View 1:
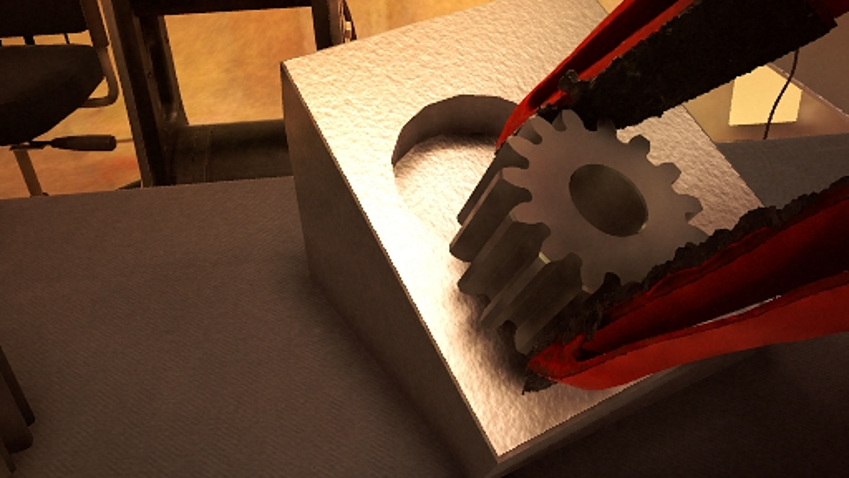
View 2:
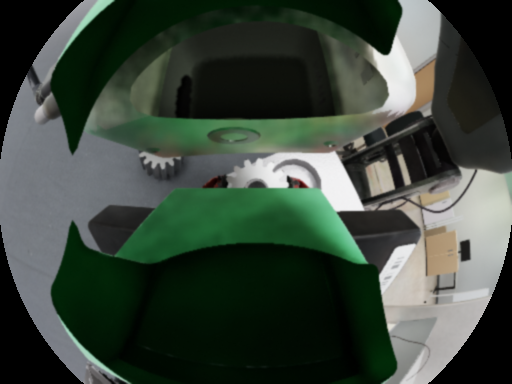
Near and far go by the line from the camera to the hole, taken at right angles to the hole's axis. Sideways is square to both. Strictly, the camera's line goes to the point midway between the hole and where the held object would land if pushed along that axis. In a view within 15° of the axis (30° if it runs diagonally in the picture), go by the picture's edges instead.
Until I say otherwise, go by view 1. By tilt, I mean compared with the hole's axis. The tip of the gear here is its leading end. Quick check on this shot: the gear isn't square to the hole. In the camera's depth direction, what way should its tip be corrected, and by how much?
Away from the camera, 8°
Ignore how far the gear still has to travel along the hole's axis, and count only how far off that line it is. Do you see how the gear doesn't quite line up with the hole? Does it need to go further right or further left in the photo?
It needs to go further left.
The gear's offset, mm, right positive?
20.6 mm
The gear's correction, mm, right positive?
-20.6 mm
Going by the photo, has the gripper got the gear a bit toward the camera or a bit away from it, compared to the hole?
A bit toward the camera, 23.7 mm.
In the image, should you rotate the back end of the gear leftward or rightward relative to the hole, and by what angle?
Leftward, 8°
